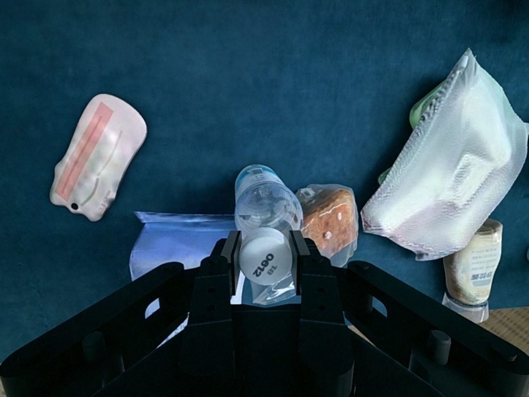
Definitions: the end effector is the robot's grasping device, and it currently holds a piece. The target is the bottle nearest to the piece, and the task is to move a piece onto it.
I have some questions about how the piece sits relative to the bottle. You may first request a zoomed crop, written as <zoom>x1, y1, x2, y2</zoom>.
<zoom>210, 190, 320, 300</zoom>
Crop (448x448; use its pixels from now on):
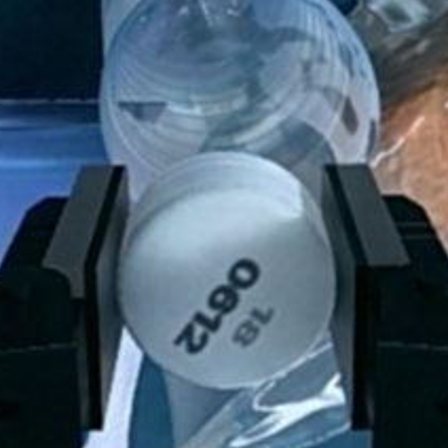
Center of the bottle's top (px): [279, 215]
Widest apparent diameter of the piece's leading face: 200 px
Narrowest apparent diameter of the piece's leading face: 185 px
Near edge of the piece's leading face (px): [196, 152]
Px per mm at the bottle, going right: 6.0
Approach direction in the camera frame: [-0.13, -0.30, 0.95]
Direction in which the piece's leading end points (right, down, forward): [0.00, -0.22, 0.98]
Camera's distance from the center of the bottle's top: 17.0 cm
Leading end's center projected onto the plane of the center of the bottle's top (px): [215, 207]
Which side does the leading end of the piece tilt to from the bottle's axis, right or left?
Right
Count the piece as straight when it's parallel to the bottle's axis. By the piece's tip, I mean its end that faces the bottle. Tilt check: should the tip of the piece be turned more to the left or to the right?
left
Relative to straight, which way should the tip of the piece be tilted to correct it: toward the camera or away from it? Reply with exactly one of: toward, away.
toward
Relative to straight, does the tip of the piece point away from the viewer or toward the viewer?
away
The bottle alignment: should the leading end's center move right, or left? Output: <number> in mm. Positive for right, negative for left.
9.6
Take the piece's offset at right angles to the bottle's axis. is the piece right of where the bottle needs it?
no
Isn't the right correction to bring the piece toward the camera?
No
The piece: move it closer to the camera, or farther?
Farther
